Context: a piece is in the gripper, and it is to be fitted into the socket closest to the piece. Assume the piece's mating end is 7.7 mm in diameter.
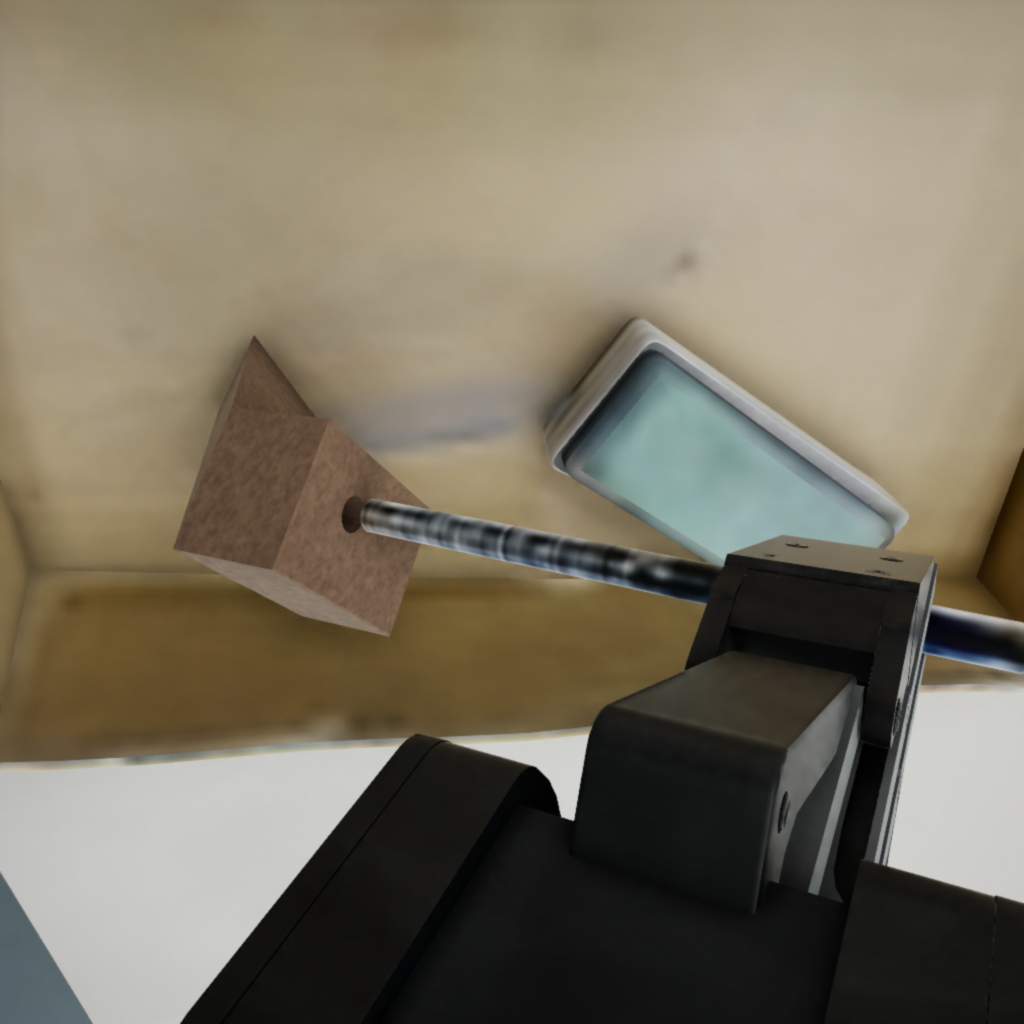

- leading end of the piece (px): (368, 514)
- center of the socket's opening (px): (353, 514)
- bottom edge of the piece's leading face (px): (365, 531)
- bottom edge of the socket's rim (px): (349, 533)
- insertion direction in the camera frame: [-0.89, -0.14, 0.43]
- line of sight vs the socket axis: 55°
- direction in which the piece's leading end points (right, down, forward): [-0.86, -0.16, 0.49]
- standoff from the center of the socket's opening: 3.1 mm
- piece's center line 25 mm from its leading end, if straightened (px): (462, 530)
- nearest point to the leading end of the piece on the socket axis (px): (364, 516)
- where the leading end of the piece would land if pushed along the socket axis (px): (357, 512)
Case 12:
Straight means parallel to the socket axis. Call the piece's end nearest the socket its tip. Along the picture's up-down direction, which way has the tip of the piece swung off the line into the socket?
Upward
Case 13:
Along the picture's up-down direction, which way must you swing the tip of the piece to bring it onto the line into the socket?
Downward
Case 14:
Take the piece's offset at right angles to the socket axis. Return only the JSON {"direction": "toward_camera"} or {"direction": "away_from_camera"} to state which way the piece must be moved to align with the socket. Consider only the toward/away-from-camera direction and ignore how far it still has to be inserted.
{"direction": "toward_camera"}
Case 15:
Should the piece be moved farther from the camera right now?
No
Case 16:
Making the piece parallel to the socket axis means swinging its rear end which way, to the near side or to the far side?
far side
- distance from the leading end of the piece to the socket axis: 1.6 mm
